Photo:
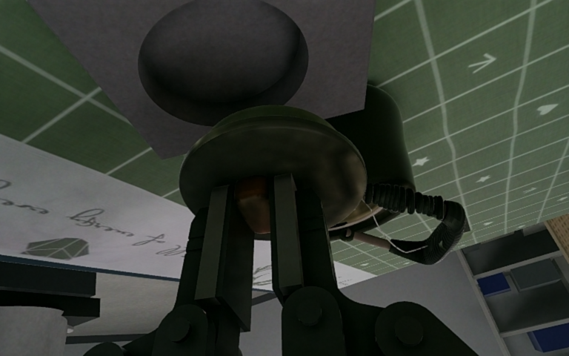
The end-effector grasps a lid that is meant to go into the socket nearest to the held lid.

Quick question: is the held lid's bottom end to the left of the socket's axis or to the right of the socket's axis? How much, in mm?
9.4 mm right
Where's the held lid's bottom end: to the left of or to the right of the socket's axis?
Right
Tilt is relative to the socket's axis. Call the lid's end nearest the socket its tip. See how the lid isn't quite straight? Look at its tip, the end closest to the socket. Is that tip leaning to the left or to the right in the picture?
Right
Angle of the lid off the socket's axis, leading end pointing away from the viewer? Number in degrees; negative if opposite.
12
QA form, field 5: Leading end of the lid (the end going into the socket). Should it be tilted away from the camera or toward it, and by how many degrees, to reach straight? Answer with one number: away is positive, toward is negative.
-12°
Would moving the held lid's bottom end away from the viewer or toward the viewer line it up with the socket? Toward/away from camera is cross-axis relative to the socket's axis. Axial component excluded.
Toward
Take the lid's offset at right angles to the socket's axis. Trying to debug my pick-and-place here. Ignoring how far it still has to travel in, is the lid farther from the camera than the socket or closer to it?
Farther
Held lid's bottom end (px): (273, 161)
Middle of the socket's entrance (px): (227, 73)
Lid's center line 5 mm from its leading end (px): (273, 172)
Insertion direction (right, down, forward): [-0.21, -0.85, 0.48]
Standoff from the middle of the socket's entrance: 33.9 mm
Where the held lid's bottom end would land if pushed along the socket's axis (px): (256, 89)
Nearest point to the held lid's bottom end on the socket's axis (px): (241, 150)
